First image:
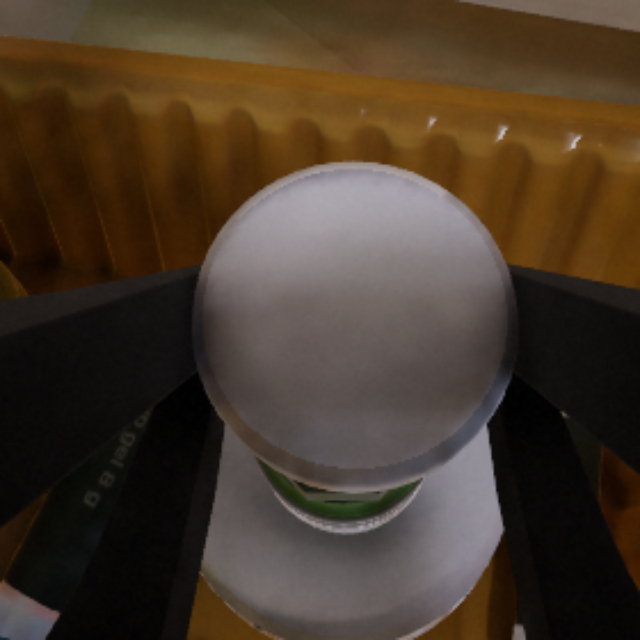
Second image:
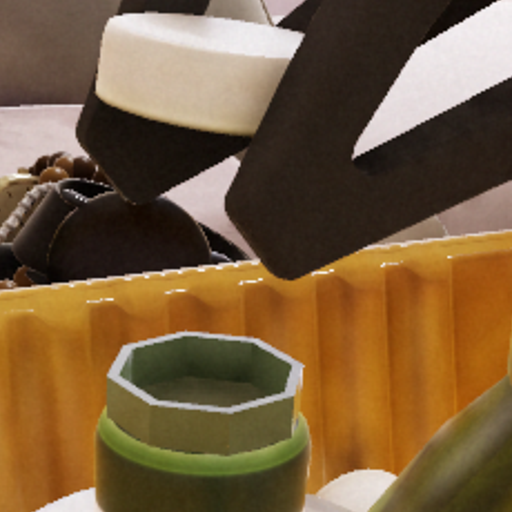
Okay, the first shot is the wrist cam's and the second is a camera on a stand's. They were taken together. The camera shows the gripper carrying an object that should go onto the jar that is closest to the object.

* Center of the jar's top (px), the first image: (342,403)
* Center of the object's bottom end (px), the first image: (353,331)
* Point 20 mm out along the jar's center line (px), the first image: (339,356)
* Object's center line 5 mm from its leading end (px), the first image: (353,318)
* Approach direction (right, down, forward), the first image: [0.04, 0.51, 0.86]
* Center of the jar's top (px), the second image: (207,368)
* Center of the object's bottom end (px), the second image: (221,111)
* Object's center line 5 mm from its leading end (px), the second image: (227,71)
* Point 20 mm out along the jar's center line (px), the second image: (211,226)
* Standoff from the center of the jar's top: 34.2 mm
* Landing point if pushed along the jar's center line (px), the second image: (212,360)
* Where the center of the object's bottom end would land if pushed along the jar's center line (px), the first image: (356,419)
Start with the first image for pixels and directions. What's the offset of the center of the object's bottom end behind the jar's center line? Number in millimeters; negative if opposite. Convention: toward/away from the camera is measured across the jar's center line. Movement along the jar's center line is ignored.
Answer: -2.4
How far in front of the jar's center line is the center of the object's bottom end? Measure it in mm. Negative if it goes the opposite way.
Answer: 2.4
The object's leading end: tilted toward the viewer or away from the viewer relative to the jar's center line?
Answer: Away
